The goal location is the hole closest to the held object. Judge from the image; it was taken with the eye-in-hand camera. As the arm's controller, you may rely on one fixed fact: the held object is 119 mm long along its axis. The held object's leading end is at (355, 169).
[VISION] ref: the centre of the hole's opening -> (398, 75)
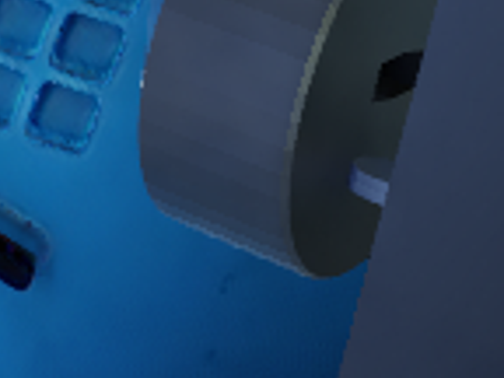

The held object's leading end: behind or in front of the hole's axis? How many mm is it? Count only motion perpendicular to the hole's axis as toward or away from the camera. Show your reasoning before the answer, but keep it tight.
Leading end at (355, 169), hole at (398, 75)
Gap along the axis ≈ 0.4 mm
Pushed straight in, it lands at (351, 168)
Its miss has a component of 11.1 px toward the viewer
Scale that way ≈ 4.14 px/mm
Offset = 11.1 / 4.14 = 2.7 mm
Answer: In front, 2.7 mm
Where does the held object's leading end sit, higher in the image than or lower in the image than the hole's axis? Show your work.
Leading end at (355, 169), hole at (398, 75)
Gap along the axis ≈ 0.4 mm
Pushed straight in, it lands at (351, 168)
Its miss has a component of 103.0 px toward the bottom of the picture
Scale that way ≈ 11.77 px/mm
Offset = 103.0 / 11.77 = 8.8 mm
Answer: Lower
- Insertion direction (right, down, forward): [-0.88, -0.29, 0.39]
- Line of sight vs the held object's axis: 70 degrees
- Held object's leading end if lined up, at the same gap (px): (402, 77)
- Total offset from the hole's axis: 9.2 mm
